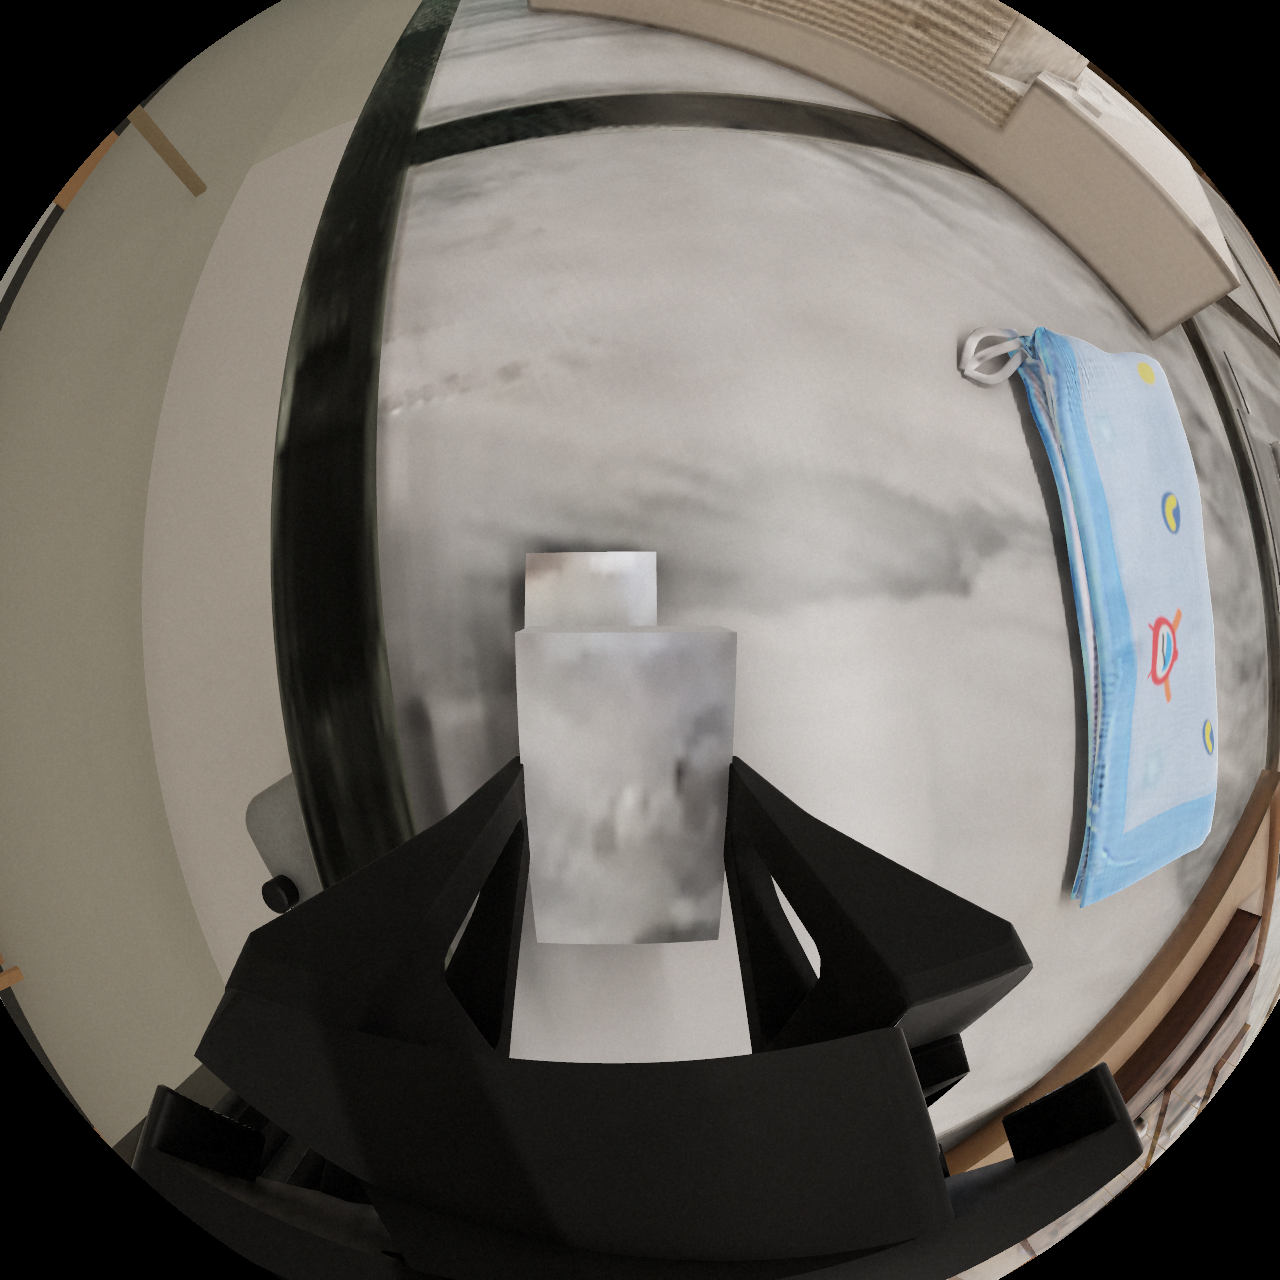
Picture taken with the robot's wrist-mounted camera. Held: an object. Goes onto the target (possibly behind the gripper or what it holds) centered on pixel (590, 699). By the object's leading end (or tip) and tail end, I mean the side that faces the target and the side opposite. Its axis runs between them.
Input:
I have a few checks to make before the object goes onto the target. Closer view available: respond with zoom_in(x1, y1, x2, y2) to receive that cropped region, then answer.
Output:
zoom_in(430, 520, 1090, 1180)
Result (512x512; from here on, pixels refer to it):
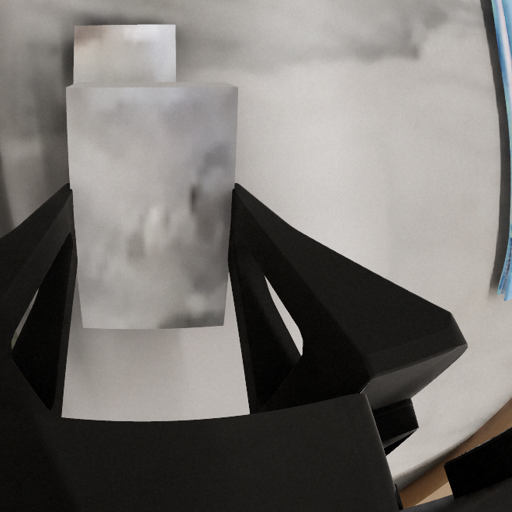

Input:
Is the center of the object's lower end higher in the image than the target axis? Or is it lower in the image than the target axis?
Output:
lower

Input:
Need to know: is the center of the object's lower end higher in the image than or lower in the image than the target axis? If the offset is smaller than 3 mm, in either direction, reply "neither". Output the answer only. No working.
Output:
lower

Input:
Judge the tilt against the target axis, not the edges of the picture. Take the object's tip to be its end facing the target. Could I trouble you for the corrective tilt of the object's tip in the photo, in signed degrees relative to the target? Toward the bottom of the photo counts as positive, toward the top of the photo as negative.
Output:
+9°

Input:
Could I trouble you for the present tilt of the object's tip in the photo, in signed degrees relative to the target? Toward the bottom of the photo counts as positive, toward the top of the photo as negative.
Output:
-9°

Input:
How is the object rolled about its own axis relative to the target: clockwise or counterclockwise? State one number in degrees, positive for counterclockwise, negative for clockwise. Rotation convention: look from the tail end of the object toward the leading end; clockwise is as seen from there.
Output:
0

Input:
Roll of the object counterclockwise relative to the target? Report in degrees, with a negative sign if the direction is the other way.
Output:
0
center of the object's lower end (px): x=151, y=202
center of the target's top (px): x=124, y=139
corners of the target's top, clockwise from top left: x=73, y=24, x=176, y=23, x=177, y=249, x=76, y=248
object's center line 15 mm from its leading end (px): x=152, y=221
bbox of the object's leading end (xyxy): [77, 82, 225, 298]
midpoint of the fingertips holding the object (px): x=152, y=199
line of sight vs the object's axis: 22 degrees
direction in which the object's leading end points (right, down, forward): [-0.04, -0.11, 0.99]

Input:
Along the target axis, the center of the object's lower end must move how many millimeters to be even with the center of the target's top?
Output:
Can't tell exactly when looking along the axis: probably 1 to 15 mm. A look from the side would help.
